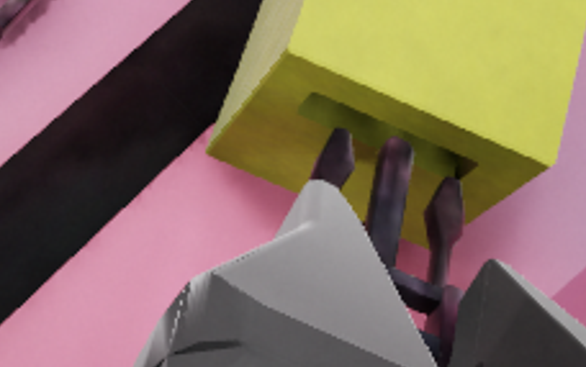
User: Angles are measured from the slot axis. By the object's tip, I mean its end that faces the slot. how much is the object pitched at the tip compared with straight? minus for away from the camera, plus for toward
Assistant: -16.1°
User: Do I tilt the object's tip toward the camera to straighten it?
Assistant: Yes.
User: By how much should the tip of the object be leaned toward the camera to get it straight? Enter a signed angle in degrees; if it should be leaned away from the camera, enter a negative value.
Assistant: 16.1°
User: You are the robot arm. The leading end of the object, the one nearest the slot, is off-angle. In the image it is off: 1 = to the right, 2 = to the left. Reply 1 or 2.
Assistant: 2
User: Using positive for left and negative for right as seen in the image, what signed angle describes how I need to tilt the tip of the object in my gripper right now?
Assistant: -4.4°
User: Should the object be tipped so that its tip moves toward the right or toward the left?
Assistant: Its tip should move toward the right.
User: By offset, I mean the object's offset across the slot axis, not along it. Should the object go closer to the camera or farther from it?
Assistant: Farther
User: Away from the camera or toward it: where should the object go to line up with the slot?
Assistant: Away from it
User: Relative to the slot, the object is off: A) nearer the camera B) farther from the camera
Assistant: A
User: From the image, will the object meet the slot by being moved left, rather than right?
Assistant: Yes
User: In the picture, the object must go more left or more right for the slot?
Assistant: More left
